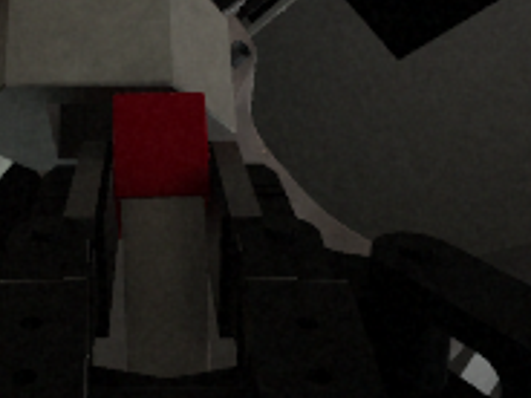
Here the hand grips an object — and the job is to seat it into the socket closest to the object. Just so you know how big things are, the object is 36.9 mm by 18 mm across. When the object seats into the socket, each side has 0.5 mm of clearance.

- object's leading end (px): (156, 125)
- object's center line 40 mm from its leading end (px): (164, 319)
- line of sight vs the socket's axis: 70 degrees

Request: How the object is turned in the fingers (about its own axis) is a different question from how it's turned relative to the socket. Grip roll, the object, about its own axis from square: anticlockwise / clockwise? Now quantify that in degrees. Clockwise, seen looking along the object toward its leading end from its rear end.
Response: clockwise, 1 degree

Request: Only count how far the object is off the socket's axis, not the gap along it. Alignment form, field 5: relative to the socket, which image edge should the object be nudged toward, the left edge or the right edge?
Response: Left edge

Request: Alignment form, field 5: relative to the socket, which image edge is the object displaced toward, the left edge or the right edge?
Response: Right edge
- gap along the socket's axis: 2.9 mm

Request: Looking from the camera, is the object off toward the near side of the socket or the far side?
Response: Near side
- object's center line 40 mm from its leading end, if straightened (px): (162, 320)

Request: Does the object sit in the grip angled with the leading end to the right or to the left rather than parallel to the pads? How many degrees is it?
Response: left, 1 degree
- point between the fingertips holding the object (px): (160, 199)
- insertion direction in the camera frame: [-0.02, -0.90, 0.43]
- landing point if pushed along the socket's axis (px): (156, 112)
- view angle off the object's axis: 69 degrees

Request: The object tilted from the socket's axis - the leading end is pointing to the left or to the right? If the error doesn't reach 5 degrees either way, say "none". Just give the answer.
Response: none

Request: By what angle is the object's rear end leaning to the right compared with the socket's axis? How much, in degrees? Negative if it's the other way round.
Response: 0
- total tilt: 1 degree
